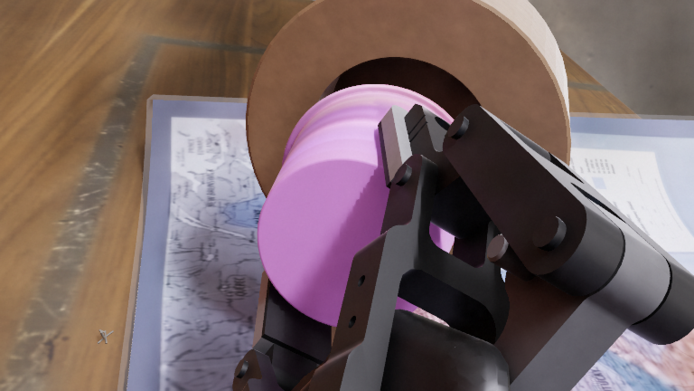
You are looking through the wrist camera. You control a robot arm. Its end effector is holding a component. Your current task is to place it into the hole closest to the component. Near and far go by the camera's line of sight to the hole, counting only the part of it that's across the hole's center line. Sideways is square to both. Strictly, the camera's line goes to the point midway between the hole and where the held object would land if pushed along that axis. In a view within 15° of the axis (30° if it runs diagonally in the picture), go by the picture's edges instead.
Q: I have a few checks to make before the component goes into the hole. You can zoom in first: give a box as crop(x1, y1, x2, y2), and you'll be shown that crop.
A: crop(200, 0, 570, 370)
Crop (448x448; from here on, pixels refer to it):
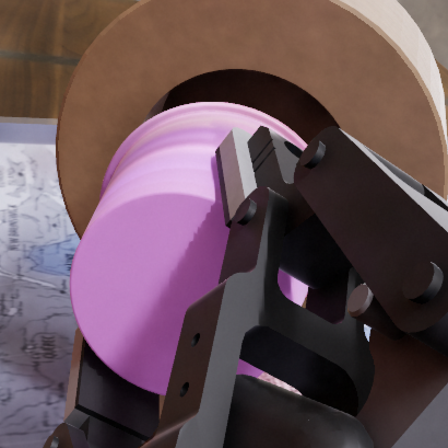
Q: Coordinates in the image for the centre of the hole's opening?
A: (240, 181)
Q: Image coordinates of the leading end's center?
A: (216, 218)
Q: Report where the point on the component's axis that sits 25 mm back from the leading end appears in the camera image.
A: (200, 252)
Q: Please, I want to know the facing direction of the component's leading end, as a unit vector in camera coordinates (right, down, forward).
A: [0.20, -0.36, 0.91]
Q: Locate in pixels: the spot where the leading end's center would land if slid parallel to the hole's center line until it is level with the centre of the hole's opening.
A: (230, 191)
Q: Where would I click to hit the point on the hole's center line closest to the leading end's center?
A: (226, 208)
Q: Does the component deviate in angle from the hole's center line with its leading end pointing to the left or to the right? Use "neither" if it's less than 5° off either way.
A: neither
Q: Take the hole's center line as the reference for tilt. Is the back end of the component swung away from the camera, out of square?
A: No
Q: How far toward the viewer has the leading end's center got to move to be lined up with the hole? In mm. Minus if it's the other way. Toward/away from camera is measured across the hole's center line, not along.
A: 4.5
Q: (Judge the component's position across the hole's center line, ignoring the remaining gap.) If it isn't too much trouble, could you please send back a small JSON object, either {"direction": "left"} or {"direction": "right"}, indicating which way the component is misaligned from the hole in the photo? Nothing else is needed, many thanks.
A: {"direction": "left"}
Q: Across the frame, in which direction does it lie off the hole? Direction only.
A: left
